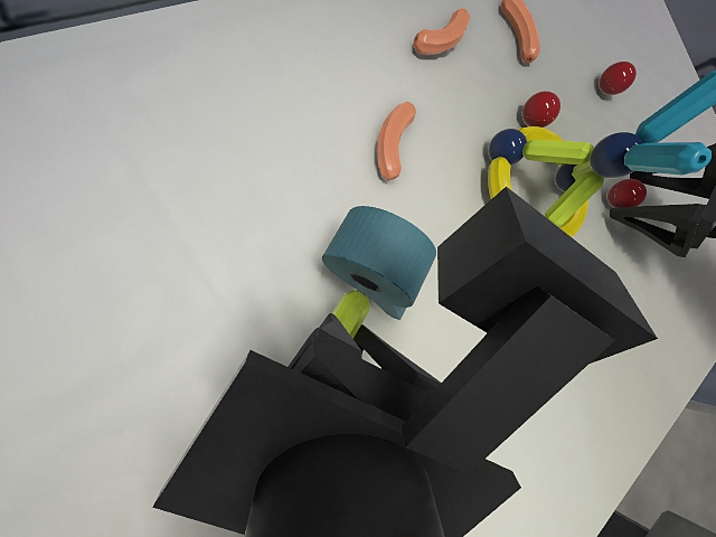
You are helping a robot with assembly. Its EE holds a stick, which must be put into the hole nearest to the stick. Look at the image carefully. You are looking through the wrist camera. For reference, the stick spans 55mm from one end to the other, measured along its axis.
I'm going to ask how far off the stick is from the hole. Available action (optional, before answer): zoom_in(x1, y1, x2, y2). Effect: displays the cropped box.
zoom_in(310, 240, 430, 360)
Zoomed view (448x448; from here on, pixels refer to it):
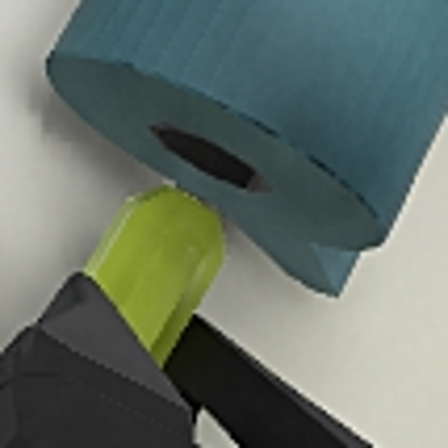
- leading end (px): (193, 199)
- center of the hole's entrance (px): (209, 159)
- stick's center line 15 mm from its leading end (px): (147, 276)
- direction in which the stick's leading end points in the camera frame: [0.51, -0.86, 0.01]
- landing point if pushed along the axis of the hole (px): (215, 156)
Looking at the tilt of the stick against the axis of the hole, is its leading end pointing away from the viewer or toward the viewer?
toward
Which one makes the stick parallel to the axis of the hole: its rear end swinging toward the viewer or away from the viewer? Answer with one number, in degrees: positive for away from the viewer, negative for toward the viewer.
-14
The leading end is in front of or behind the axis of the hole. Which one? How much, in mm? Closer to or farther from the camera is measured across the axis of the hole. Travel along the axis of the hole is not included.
Hard to tell from this view: probably between 11.0 mm in front and 2.0 mm behind. I'd look again from closer, or from another side.
